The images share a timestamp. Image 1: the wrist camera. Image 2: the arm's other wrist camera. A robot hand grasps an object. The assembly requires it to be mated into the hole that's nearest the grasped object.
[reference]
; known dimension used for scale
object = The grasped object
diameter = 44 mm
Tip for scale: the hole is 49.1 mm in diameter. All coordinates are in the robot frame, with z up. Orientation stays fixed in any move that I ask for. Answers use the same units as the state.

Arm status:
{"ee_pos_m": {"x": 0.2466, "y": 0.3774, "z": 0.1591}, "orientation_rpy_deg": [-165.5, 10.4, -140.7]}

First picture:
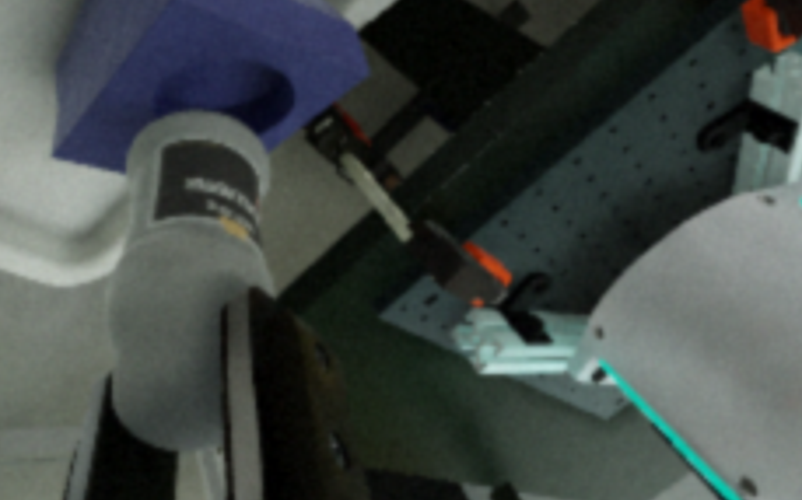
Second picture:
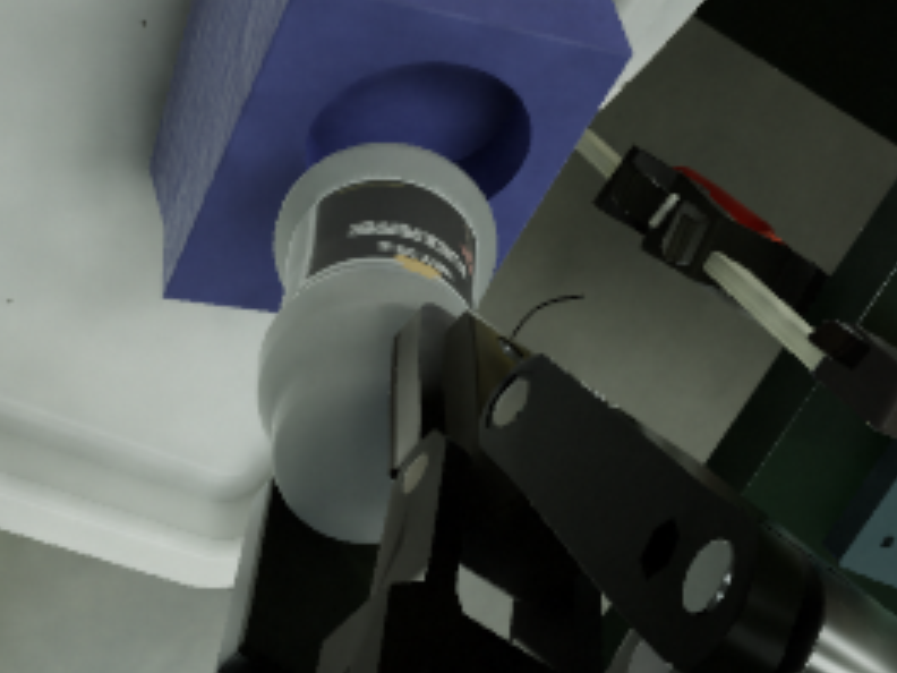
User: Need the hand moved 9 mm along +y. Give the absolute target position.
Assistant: {"x": 0.2466, "y": 0.3864, "z": 0.1591}
